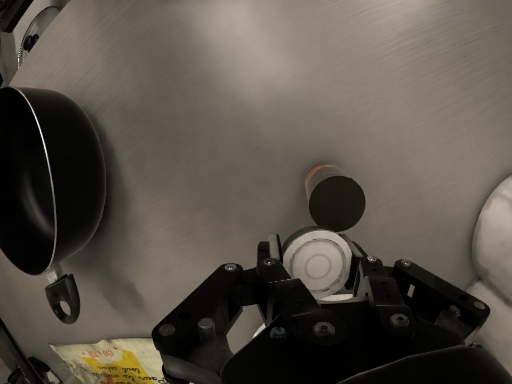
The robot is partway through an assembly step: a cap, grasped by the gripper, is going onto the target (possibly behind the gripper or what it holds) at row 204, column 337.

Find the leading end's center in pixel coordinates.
(312, 259)
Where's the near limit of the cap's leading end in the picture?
(302, 227)
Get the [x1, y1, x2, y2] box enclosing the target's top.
[309, 176, 365, 231]
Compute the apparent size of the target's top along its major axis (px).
58 px
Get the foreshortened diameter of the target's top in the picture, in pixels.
55 px
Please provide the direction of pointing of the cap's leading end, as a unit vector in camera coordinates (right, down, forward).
[-0.01, -0.09, 1.00]
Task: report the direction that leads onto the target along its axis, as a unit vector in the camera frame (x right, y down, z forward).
[0.16, -0.22, 0.96]
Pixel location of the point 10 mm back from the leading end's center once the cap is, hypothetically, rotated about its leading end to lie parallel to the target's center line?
(313, 267)
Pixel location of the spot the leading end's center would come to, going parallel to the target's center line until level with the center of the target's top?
(310, 235)
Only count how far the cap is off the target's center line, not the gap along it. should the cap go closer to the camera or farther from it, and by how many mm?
closer to the camera, 16.2 mm
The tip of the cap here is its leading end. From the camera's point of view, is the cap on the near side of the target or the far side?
The far side.
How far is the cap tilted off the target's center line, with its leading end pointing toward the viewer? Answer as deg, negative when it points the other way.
-4
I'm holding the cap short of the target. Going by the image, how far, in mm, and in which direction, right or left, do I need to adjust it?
24.5 mm, right
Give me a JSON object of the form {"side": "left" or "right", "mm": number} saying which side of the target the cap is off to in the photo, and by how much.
{"side": "left", "mm": 24.5}
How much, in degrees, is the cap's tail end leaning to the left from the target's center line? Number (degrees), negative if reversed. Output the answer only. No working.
-12
